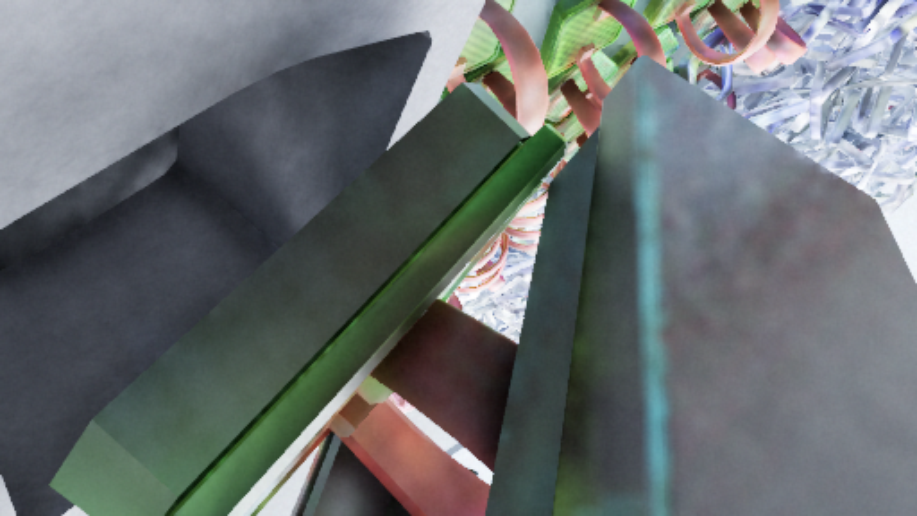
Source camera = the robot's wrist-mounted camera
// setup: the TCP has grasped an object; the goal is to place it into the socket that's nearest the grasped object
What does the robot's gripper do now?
Tilt the object's back end 4° towards the camera, pivoting on its leading end. Roll it 19° clockwise, as seen from its back end. Shift the object 3 mm down in the image and 2 mm towards the camera. Then slide it straight in.

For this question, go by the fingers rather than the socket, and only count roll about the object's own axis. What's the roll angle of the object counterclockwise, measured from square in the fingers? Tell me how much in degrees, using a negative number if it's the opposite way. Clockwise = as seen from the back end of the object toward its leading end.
19

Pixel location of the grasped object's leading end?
[295, 311]

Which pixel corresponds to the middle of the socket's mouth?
[228, 290]

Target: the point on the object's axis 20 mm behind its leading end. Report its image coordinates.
[450, 449]

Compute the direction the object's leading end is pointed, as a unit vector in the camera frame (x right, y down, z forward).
[-0.75, -0.66, 0.04]

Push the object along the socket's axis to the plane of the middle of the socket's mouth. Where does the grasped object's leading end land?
[253, 274]
